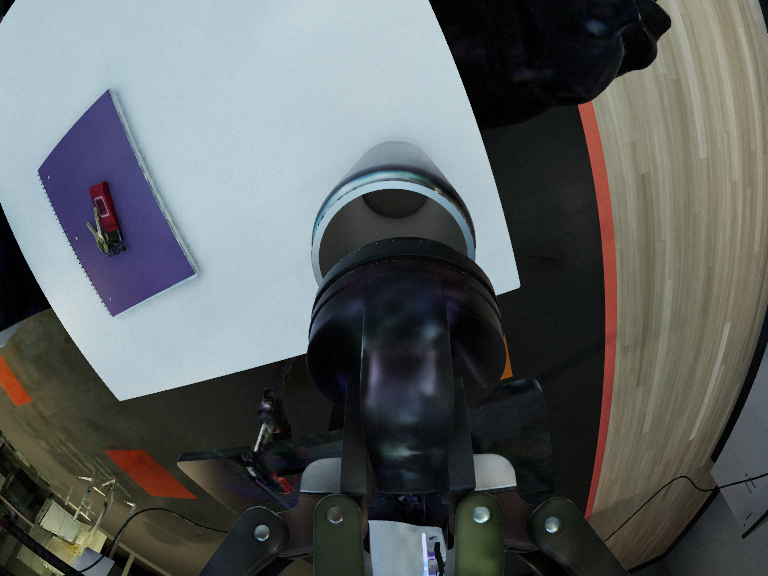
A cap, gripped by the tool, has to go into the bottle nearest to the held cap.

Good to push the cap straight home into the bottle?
Not yet. Swing the cap's rear end 11 deg closer to the camera, pivoting on its leading end. Shift the cap 5.3 mm left and 12.8 mm closer to the camera. Then push it straight in.
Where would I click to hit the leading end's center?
(405, 305)
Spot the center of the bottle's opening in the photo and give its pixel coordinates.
(393, 262)
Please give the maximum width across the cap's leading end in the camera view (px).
157 px
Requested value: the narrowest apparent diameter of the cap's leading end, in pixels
119 px
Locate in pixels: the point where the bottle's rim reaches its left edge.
(318, 264)
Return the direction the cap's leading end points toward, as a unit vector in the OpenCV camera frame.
[0.03, -0.63, 0.78]
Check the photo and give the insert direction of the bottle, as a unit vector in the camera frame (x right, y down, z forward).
[0.03, -0.46, 0.89]
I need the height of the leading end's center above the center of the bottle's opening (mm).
17.3 mm
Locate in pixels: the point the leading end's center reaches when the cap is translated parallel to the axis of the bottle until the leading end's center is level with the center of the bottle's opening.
(404, 287)
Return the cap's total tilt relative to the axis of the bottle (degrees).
11 deg
